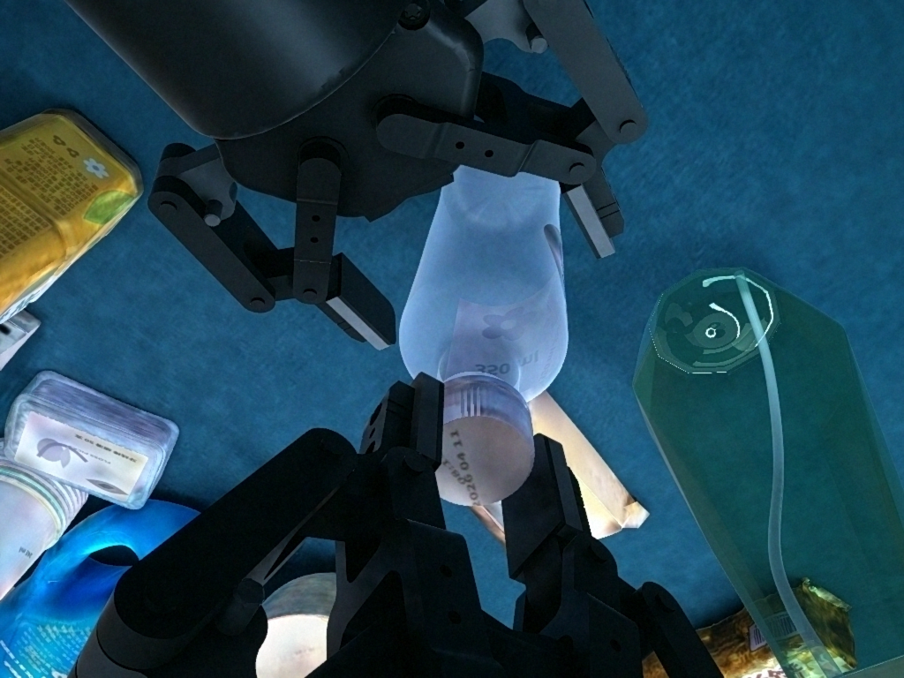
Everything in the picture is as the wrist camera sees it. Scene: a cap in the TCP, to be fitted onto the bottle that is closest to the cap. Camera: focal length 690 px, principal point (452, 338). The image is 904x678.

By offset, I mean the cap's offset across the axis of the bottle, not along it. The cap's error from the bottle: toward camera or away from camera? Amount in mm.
Away from camera, 2 mm.
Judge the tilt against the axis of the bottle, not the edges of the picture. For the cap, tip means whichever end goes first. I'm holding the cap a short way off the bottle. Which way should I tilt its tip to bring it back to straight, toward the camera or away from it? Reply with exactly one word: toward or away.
toward
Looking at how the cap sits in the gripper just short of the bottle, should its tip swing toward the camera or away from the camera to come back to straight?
Its tip should swing 6° toward the camera.
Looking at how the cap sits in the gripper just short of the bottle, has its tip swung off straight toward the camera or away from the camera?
Its tip has swung 6° away from the camera.
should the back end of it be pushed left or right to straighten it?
left
